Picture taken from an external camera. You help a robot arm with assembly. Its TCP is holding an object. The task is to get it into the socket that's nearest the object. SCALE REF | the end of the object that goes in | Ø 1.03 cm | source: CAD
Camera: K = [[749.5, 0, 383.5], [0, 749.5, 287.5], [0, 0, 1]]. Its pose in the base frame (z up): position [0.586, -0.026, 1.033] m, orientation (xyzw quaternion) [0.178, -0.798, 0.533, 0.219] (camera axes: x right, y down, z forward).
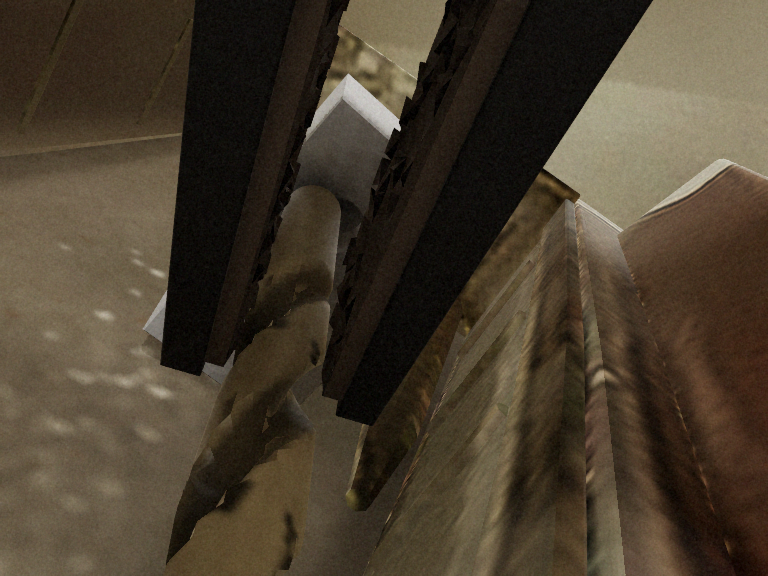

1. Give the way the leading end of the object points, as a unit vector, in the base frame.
[0.07, -1.00, -0.02]
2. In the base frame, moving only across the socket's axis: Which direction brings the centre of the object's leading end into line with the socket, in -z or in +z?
-z
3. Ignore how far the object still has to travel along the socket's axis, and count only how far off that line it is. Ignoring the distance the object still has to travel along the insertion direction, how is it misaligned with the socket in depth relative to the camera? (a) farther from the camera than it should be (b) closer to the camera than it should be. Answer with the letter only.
b
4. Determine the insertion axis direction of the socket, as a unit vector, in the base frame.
[0.07, -1.00, 0.00]
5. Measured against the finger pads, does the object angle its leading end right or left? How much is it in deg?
0°
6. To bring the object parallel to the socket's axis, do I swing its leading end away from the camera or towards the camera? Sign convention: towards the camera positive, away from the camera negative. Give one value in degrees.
1
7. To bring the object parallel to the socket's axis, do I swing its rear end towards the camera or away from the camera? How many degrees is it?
Away, 1°
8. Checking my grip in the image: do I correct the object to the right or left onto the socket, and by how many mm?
Right, 4.6 mm
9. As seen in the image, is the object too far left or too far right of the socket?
Too far left
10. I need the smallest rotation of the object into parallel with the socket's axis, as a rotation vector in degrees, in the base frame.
[-1, 0, 0]
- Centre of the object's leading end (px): (313, 211)
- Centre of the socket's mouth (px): (335, 225)
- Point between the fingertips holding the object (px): (294, 304)
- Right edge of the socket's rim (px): (364, 231)
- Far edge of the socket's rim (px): (330, 252)
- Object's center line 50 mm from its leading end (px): (284, 332)
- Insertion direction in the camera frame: [-0.01, -0.41, 0.91]
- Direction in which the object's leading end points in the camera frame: [-0.02, -0.39, 0.92]
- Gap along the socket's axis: 2.5 mm
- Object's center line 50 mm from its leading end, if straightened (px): (281, 338)
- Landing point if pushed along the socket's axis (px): (314, 207)
